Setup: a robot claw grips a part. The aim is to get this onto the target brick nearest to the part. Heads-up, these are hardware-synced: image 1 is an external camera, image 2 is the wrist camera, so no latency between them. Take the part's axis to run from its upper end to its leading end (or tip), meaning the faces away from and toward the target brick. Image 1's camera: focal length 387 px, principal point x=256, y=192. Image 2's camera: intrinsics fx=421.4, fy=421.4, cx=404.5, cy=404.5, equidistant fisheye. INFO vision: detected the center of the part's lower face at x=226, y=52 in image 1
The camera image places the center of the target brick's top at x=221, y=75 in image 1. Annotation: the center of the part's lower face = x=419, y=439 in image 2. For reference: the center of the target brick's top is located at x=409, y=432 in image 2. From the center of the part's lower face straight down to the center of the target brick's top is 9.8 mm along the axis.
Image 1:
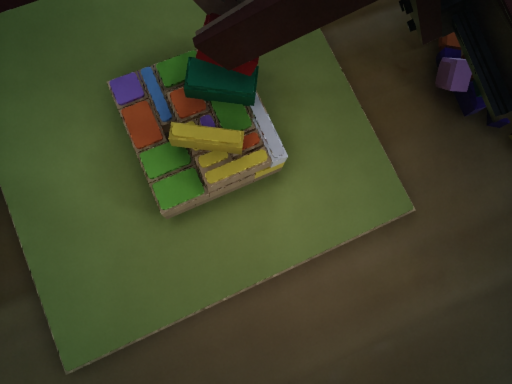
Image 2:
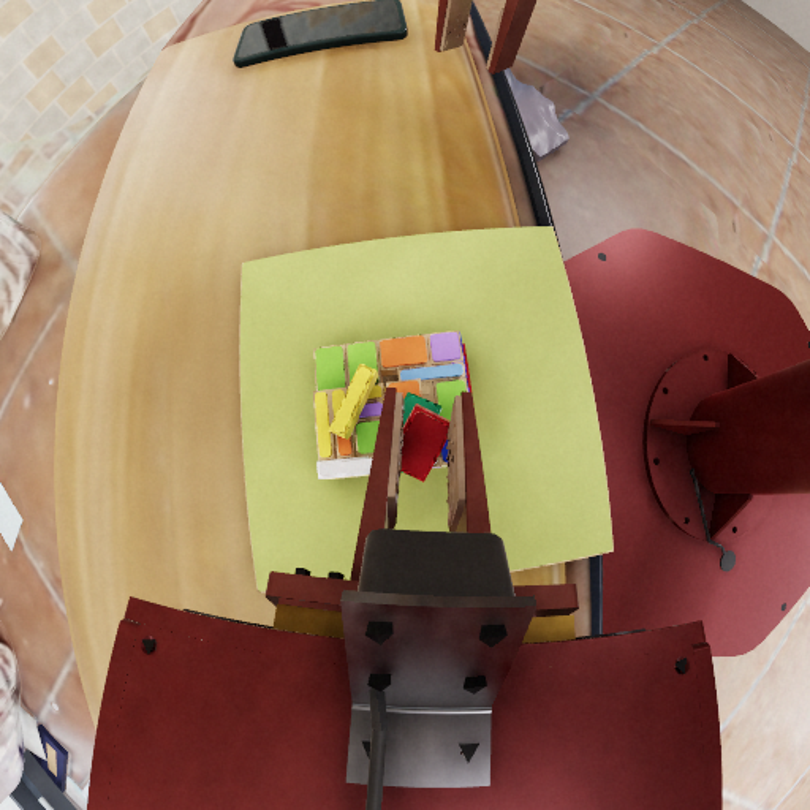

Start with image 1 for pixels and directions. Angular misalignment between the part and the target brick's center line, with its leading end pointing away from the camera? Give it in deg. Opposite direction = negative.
-4.9

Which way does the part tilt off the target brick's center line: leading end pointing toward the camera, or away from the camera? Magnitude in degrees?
Toward, 4.9°
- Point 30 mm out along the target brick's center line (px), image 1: x=220, y=34
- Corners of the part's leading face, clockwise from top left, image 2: x=416, y=403, x=452, y=422, x=423, y=475, x=387, y=457

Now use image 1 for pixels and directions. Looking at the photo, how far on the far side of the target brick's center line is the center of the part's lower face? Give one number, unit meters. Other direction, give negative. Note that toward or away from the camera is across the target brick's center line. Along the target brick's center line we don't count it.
0.0052

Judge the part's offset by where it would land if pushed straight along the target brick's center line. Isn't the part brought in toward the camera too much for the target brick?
No

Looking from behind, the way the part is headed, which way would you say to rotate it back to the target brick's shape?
Counterclockwise.

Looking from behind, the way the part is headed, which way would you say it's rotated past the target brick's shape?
Clockwise.
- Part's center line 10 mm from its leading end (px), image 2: x=420, y=444
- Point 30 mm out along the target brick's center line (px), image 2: x=406, y=423
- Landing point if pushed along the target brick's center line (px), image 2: x=420, y=442
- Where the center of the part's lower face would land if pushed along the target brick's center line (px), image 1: x=226, y=64
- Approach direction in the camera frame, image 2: [0.04, 0.18, 0.98]

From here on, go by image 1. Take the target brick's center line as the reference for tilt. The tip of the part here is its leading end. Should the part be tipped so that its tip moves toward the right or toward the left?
Its tip should move toward the right.

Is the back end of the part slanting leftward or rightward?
It slants rightward.
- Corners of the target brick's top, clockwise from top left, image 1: x=189, y=56, x=256, y=65, x=253, y=93, x=185, y=85
